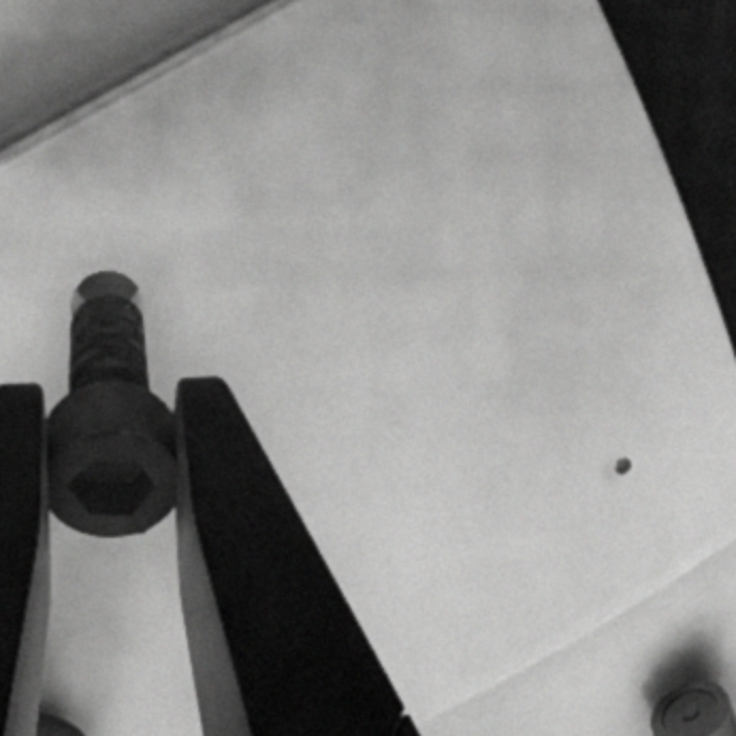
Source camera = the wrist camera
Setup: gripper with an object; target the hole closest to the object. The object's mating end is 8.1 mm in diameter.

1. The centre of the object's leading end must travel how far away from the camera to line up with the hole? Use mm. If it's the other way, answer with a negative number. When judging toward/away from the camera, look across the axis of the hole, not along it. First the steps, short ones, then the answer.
Leading end at (106, 324), hole at (106, 305)
Gap along the axis ≈ 15.7 mm
Pushed straight in, it lands at (107, 288)
Its miss has a component of 17.1 px towards the camera
Scale that way ≈ 7.66 px/mm
Offset = 17.1 / 7.66 = 2.2 mm
=> 2.2
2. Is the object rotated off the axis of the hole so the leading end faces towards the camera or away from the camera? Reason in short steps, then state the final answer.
Leading end at (106, 324)
20 mm back along its center line: (110, 432)
If it were straight, that would be at (106, 385)
The difference has a component of 49.2 px away from the camera
At about 9.83 px/mm, that's 49.2 / 9.83 = 5.0 mm
Its back end leans asin(5.0 / 20) = 14° that way, so its leading end points towards the camera
=> Towards
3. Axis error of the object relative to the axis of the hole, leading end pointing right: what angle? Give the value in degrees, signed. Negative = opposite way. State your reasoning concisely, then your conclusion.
Leading end at (106, 324)
20 mm back along its center line: (110, 432)
If it were straight, that would be at (106, 385)
The difference has a component of 5.0 px right
At about 10.65 px/mm, that's 5.0 / 10.65 = 0.5 mm
Its back end leans asin(0.5 / 20) = 1° that way, so its leading end points left
=> -1
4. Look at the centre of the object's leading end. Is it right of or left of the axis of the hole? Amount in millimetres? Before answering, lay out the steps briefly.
Leading end at (106, 324), hole at (106, 305)
Gap along the axis ≈ 15.7 mm
Pushed straight in, it lands at (107, 288)
Its miss has a component of 0.3 px right
Scale that way ≈ 7.96 px/mm
Offset = 0.3 / 7.96 = 0.0 mm
=> 0.0 mm
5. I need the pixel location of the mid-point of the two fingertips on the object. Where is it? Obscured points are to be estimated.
(96, 408)
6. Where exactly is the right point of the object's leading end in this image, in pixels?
(144, 324)
